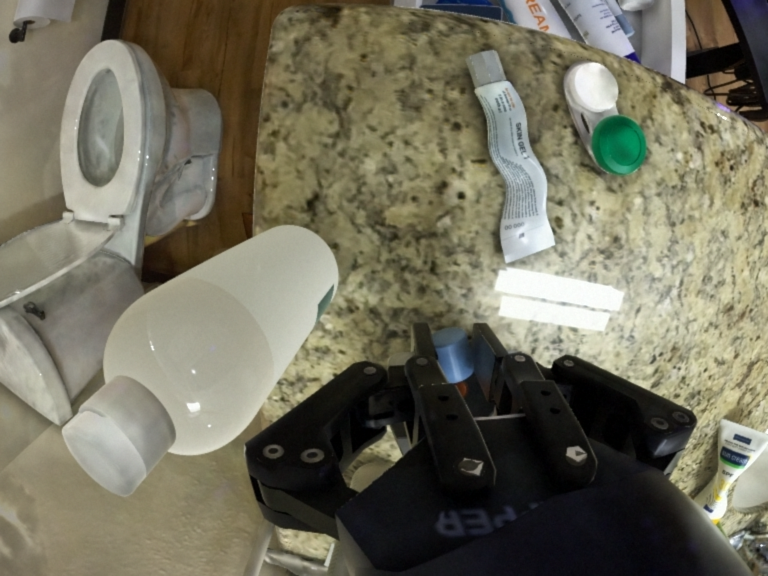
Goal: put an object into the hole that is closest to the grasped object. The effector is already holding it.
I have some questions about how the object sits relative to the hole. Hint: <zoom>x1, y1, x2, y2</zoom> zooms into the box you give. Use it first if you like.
<zoom>420, 310, 530, 420</zoom>
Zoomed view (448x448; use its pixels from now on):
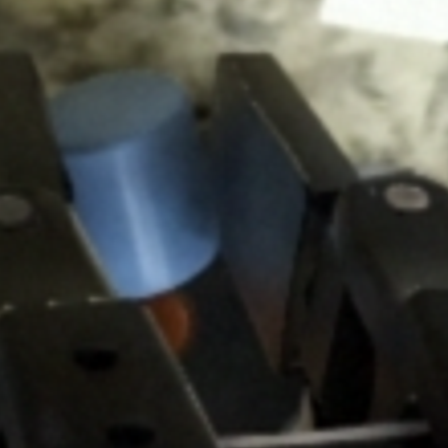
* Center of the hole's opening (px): (100,337)
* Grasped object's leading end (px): (139,251)
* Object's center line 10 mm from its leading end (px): (121,180)
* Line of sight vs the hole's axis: 54°
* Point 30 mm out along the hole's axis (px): (43,128)
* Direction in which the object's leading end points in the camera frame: [0.29, 0.92, 0.24]
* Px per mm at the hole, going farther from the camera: 4.8
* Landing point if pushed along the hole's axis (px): (154,310)
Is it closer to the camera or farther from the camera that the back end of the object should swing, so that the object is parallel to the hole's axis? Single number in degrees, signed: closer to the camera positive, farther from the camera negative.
3
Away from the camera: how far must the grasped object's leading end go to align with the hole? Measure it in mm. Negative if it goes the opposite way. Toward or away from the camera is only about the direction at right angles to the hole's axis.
-3
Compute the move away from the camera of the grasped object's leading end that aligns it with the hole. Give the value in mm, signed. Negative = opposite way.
-3
